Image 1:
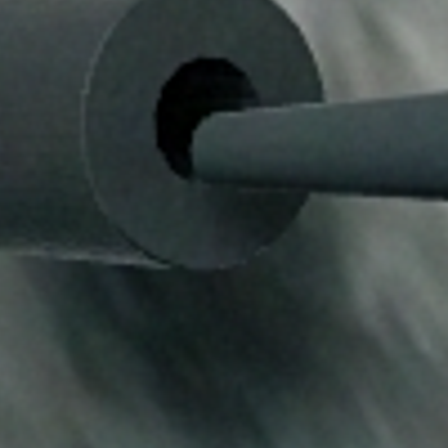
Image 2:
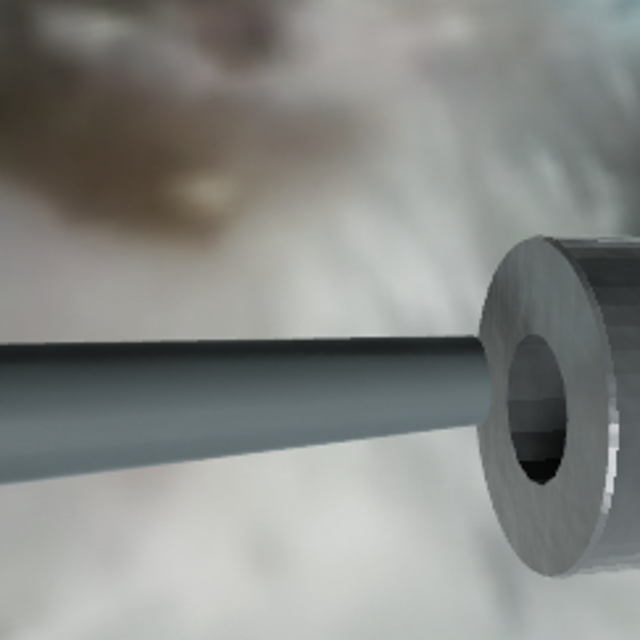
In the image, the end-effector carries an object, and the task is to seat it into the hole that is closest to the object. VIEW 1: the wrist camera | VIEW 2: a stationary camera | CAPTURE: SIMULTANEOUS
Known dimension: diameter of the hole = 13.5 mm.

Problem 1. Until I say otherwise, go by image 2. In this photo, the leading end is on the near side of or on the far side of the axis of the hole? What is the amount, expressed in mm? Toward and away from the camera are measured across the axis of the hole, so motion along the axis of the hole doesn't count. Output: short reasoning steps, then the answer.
Image 2: leading end at (477, 380), hole at (535, 409)
Image 1: leading end at (220, 151), hole at (209, 121)
Let g be the gap along the axis, d the offset away from image 2's camera, and s the offset downward in image 2
s ≈ -2.8 mm
In image 2 it looks 4.8 mm out along the axis: 0.92 g + 0.39 d = 4.8
In image 1 it looks 1.2 mm out along the axis: 0.57 g + 0.82 d - 0.05 s = 1.2
Solving: g = 6.6 mm, d = -3.3 mm
Answer: near side, 3.3 mm
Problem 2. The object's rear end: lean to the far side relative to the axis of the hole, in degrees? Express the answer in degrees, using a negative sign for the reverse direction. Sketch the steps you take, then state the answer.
If it were straight, the object would be seen about 69° from end-on
It's seen about 73° from end-on
Its rear end leans 73 - 69 = 4° to the far side, so its leading end points to the near side
Answer: 4
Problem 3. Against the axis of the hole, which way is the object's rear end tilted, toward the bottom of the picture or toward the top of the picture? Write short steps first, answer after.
Leading end at (477, 380)
20 mm back along its center line: (231, 397)
If it were straight, that would be at (234, 388)
The difference has a component of 9.1 px toward the bottom of the picture
At about 12.81 px/mm, that's 9.1 / 12.81 = 0.7 mm
Its rear end leans asin(0.7 / 20) = 2° that way, so its leading end points toward the top of the picture
Answer: down
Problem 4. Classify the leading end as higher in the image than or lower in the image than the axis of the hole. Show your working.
Leading end at (477, 380), hole at (535, 409)
Gap along the axis ≈ 6.6 mm
Pushed straight in, it lands at (548, 377)
Its miss has a component of 31.6 px toward the top of the picture
Scale that way ≈ 11.42 px/mm
Offset = 31.6 / 11.42 = 2.8 mm
Answer: higher
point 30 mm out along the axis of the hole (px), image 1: (389, 126)
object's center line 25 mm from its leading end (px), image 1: (389, 147)
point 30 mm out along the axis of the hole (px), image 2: (183, 425)
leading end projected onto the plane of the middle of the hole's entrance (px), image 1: (183, 150)
